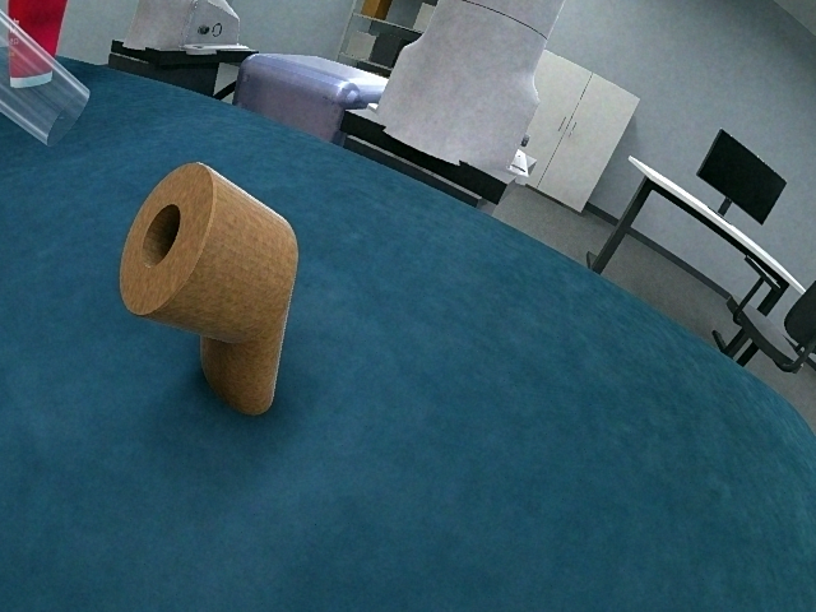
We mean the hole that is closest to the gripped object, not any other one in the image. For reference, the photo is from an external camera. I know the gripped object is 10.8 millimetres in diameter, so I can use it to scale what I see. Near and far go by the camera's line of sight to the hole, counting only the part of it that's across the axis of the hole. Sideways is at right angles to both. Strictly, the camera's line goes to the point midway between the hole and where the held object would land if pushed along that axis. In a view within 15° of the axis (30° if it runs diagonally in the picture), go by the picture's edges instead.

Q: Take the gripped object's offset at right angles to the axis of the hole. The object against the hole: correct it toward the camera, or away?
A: away
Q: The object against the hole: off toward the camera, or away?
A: toward the camera
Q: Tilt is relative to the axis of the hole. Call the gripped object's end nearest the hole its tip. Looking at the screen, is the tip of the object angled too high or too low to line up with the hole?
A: Too low
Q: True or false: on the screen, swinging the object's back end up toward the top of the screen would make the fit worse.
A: True
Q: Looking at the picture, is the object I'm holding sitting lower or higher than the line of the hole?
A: higher
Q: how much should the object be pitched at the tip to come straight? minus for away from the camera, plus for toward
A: +10°
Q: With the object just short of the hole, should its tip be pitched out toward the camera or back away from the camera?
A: Out toward the camera
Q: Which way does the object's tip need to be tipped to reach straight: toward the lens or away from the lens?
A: Toward the lens, by 10°.
